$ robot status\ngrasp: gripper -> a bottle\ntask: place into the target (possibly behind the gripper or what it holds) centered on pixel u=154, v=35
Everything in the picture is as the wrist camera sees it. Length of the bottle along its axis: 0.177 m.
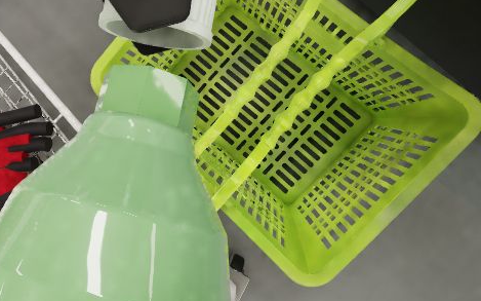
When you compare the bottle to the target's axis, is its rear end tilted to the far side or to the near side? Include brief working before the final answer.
If it were straight, the bottle would be seen about 86° from end-on
It's seen about 70° from end-on
Its rear end leans 86 - 70 = 16° to the near side, so its leading end points to the far side
So: near side
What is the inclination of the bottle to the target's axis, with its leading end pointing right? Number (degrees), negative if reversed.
3
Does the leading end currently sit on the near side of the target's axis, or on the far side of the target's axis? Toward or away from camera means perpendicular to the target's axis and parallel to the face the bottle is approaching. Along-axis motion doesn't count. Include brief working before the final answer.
Leading end at (151,85), target at (154,35)
Gap along the axis ≈ 14.4 mm
Pushed straight in, it lands at (160,33)
Its miss has a component of 2.2 px to the near side
Scale that way ≈ 0.72 px/mm
Offset = 2.2 / 0.72 = 3.1 mm
So: near side
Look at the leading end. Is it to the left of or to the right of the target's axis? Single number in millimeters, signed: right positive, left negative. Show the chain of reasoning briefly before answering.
Leading end at (151,85), target at (154,35)
Gap along the axis ≈ 14.4 mm
Pushed straight in, it lands at (160,33)
Its miss has a component of 5.7 px right
Scale that way ≈ 3.57 px/mm
Offset = 5.7 / 3.57 = 1.6 mm
So: 1.6
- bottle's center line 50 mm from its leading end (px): (105,280)
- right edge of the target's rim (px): (203,44)
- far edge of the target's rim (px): (153,43)
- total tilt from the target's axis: 16°
